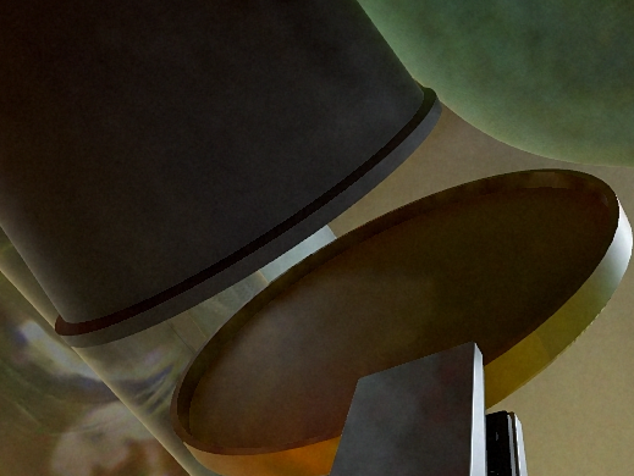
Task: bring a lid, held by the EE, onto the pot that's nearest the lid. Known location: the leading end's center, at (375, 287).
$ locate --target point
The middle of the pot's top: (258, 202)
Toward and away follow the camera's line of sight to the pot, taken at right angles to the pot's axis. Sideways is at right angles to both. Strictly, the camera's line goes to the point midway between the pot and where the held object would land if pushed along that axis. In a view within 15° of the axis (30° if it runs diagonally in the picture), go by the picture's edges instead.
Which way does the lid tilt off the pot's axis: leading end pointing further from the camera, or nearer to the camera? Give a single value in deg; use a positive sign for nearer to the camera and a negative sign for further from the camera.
0
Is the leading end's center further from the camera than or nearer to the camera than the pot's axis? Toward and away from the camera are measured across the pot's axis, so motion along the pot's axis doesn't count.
further
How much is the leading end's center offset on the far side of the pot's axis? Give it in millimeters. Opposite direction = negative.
7.6
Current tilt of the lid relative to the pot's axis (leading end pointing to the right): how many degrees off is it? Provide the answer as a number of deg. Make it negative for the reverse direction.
1
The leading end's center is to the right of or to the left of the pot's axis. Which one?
right
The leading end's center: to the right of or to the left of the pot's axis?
right
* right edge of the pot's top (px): (428, 96)
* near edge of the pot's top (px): (279, 257)
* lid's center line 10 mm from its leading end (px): (392, 313)
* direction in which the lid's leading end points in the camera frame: [-0.45, -0.80, -0.38]
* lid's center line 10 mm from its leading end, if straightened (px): (392, 313)
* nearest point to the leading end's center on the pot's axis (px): (343, 322)
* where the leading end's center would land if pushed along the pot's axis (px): (300, 170)
